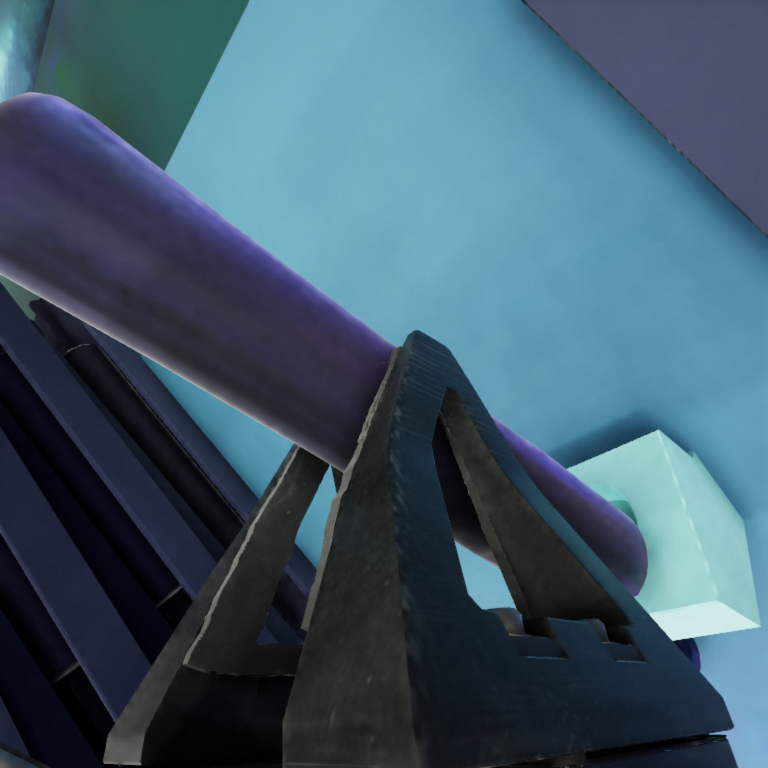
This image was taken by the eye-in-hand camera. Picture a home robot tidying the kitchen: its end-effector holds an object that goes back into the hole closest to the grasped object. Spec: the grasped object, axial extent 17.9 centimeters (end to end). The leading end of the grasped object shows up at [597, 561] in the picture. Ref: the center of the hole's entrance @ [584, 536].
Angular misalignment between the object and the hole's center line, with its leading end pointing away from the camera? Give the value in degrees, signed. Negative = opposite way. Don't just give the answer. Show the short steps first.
If it were straight, the object would be seen about 35° from end-on
It's seen about 38° from end-on
Its tail end leans 38 - 35 = 3° farther from the camera, so its leading end points closer to the camera
Answer: -3

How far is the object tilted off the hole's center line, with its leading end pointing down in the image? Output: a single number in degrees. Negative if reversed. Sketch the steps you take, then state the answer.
Leading end at [597, 561]
50 mm back along its center line: [490, 490]
If it were straight, that would be at [491, 501]
The difference has a component of 9.4 px up in the image
At about 3.69 px/mm, that's 9.4 / 3.69 = 2.5 mm
Its tail end leans asin(2.5 / 50) = 3° that way, so its leading end points down in the image
Answer: 3

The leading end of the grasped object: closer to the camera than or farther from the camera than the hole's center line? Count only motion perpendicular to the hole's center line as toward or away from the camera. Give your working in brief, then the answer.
Leading end at [597, 561], hole at [584, 536]
Gap along the axis ≈ 4.7 mm
Pushed straight in, it lands at [606, 566]
Its miss has a component of 33.0 px closer to the camera
Scale that way ≈ 2.8 px/mm
Offset = 33.0 / 2.8 = 11.8 mm
Answer: Closer

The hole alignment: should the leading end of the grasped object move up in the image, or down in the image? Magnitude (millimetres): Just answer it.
Up, 4.8 mm
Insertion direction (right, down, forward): [0.76, 0.48, 0.43]
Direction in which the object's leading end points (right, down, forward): [0.76, 0.53, 0.38]
